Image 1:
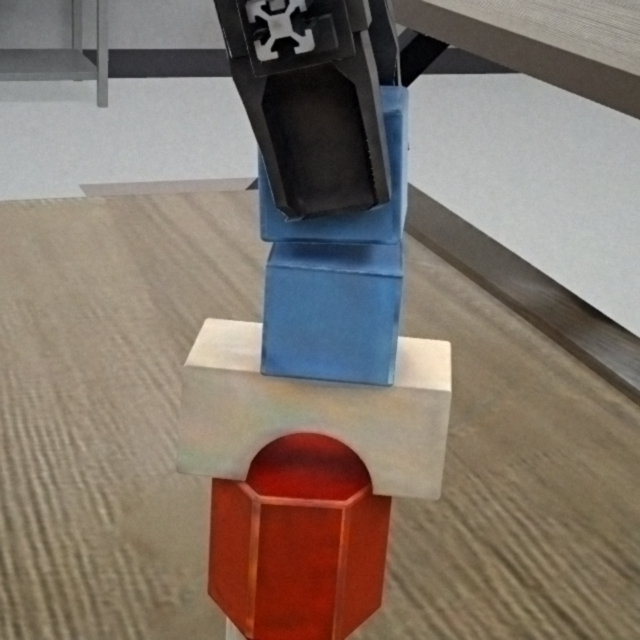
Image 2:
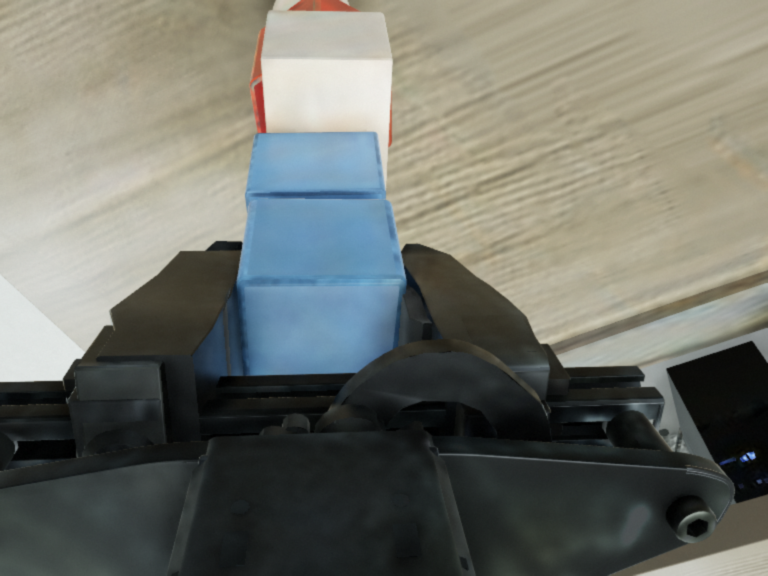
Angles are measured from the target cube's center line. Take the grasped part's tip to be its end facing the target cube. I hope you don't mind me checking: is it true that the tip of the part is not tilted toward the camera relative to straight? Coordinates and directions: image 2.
Yes

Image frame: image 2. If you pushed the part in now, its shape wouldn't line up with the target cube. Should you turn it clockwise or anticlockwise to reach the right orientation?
Turn it anticlockwise.

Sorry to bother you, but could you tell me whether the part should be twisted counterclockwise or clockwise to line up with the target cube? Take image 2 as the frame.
Counterclockwise

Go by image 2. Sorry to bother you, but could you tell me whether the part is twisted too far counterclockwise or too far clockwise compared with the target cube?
Clockwise

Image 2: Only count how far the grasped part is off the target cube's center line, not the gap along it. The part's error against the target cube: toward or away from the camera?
Toward

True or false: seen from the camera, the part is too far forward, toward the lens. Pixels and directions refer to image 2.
True
